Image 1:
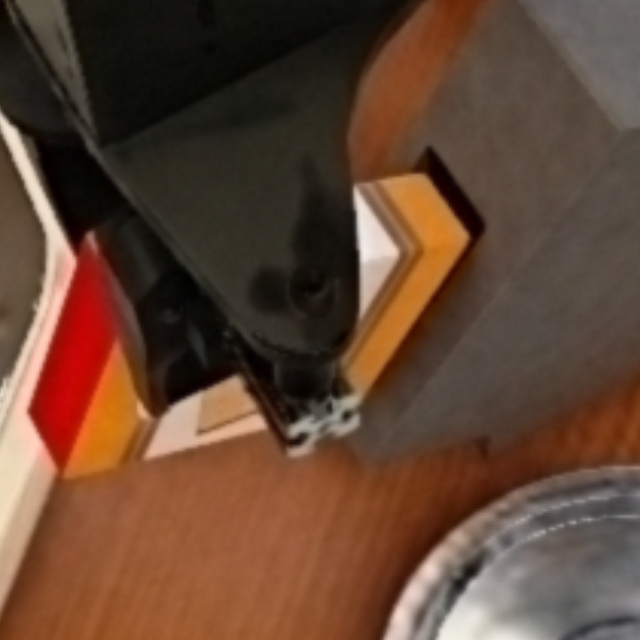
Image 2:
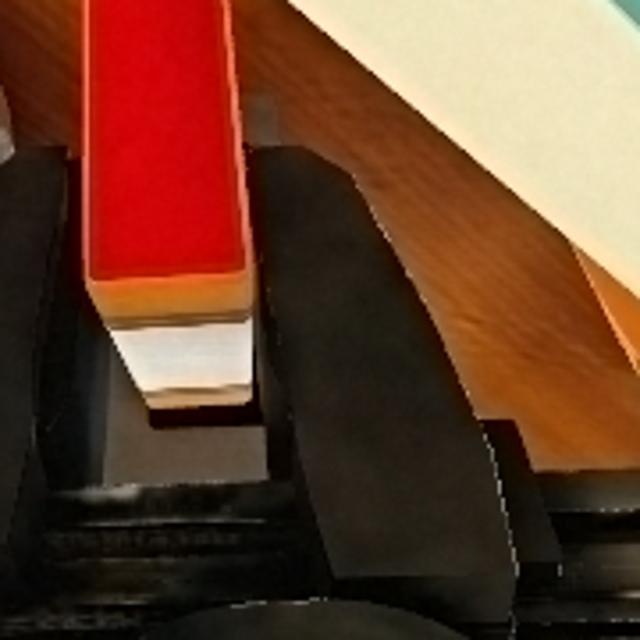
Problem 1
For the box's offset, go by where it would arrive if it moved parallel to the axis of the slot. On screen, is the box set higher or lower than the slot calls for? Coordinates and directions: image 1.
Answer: lower

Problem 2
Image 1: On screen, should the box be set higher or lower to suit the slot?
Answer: higher
